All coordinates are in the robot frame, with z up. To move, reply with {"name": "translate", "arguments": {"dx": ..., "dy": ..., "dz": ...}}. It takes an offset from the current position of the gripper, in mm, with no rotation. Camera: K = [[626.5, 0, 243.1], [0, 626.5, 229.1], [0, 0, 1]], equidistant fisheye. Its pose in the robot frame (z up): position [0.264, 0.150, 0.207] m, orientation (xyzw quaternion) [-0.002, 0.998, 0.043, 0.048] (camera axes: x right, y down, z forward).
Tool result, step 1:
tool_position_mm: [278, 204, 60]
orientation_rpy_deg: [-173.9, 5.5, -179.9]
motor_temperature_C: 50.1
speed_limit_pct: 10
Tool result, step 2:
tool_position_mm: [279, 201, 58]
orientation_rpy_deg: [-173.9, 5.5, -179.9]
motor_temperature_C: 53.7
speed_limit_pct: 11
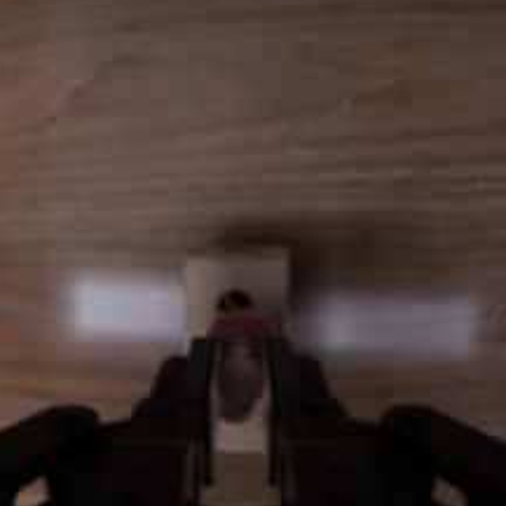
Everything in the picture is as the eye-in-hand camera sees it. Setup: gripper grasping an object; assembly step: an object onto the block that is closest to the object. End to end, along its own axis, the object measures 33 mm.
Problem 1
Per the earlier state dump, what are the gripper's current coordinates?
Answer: [279, 201, 58]
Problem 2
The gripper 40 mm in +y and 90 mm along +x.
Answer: {"name": "translate", "arguments": {"dx": 90, "dy": 40, "dz": 0}}
